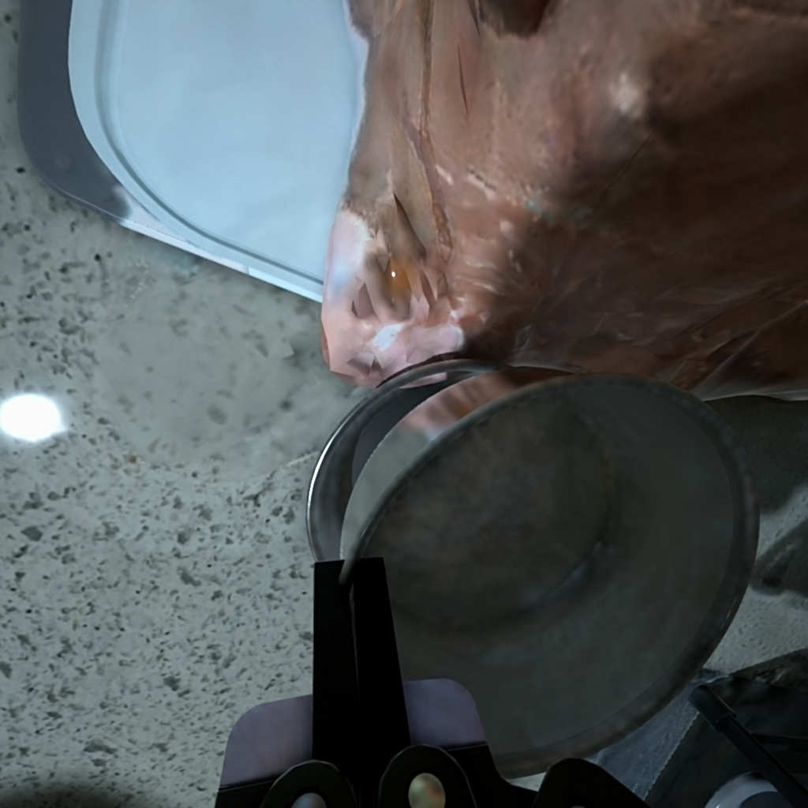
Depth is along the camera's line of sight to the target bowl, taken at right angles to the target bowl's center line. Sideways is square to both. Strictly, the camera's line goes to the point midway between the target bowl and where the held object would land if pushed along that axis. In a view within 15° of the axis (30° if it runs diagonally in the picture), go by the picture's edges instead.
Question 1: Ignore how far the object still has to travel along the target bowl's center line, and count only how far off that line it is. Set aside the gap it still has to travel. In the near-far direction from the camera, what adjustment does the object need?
Move it farther from the camera.
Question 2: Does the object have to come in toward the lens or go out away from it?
out
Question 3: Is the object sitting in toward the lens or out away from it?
in
